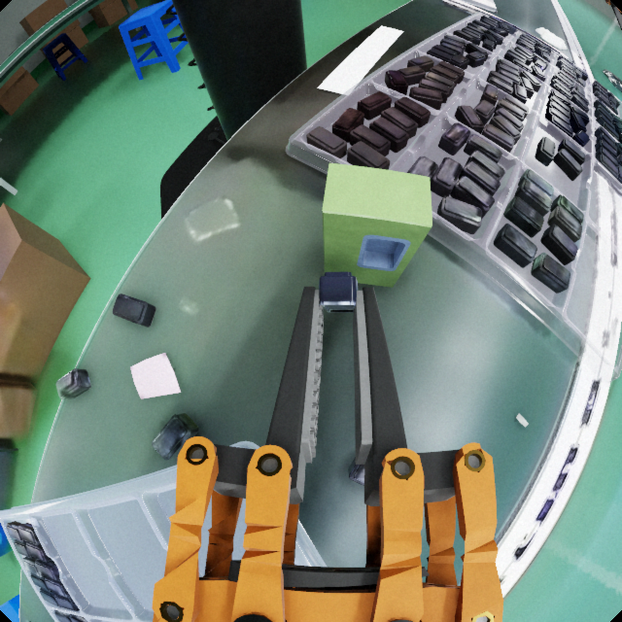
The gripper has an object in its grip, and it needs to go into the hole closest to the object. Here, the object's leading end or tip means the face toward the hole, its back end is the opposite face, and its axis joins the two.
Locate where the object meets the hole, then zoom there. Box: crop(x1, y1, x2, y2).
crop(250, 200, 440, 390)
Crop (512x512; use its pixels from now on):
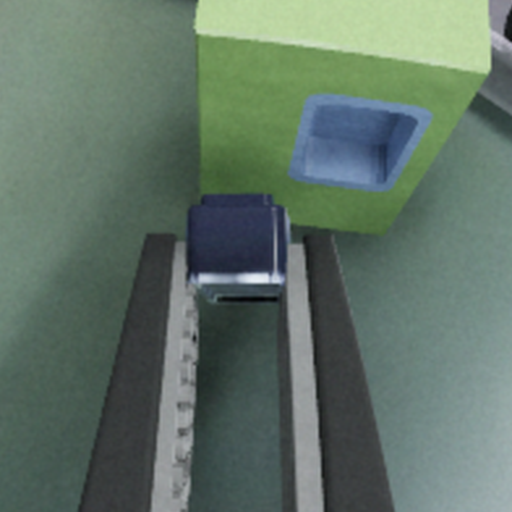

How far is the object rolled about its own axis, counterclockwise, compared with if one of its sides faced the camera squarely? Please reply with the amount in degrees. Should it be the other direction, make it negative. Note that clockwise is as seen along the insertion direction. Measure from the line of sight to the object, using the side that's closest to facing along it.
5

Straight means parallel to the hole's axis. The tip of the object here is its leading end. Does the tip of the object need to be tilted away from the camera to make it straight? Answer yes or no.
yes

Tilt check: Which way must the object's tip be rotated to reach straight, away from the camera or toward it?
The tip must be rotated 7° away from the camera.

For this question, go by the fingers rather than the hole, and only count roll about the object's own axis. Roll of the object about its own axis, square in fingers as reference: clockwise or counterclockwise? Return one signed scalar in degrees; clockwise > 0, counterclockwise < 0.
-6

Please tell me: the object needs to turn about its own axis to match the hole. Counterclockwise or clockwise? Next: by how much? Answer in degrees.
Clockwise, 7°

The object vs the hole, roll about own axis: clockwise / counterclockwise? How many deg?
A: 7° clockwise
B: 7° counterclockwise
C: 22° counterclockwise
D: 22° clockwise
B

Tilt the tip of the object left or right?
Right

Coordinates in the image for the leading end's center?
(243,211)

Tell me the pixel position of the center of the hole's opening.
(353,148)

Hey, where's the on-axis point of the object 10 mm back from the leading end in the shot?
(243,274)

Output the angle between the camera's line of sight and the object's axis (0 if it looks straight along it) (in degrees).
77°

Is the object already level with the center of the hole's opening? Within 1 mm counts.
No

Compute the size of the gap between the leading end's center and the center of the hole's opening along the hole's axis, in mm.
13.2 mm

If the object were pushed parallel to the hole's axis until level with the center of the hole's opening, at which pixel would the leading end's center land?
(252,135)

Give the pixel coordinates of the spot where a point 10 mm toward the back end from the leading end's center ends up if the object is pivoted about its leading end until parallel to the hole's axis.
(236,271)
